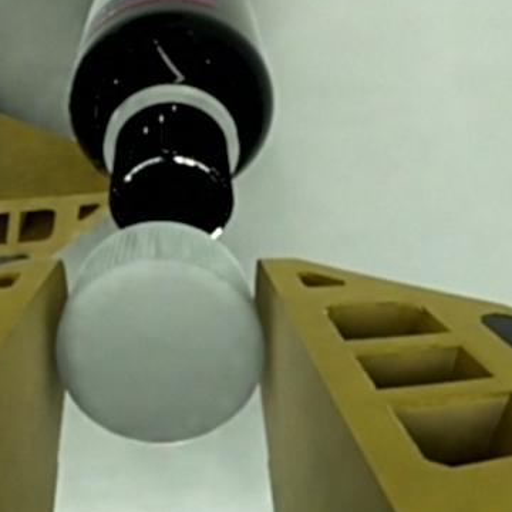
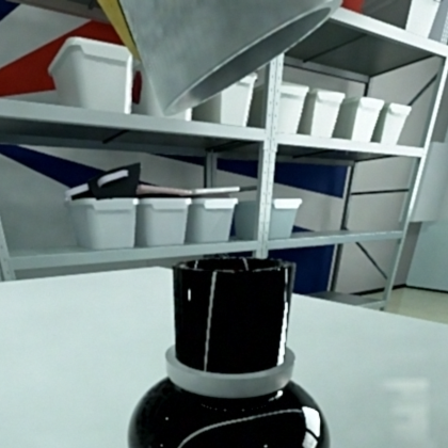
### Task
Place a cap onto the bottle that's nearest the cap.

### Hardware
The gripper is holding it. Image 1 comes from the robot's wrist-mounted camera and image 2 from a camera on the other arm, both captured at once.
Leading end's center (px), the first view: [161, 307]
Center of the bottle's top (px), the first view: [171, 203]
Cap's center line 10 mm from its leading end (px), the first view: [160, 332]
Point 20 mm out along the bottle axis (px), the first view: [171, 275]
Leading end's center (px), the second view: [244, 66]
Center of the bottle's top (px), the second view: [232, 263]
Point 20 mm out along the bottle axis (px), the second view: [238, 132]
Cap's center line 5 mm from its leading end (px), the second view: [233, 22]
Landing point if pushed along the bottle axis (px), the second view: [235, 264]
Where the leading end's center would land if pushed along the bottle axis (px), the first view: [162, 203]
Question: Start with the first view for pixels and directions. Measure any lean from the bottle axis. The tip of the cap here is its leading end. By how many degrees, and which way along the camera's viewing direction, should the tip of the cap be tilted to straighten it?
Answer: 24° toward the camera
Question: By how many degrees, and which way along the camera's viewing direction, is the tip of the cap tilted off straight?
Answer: 24° away from the camera
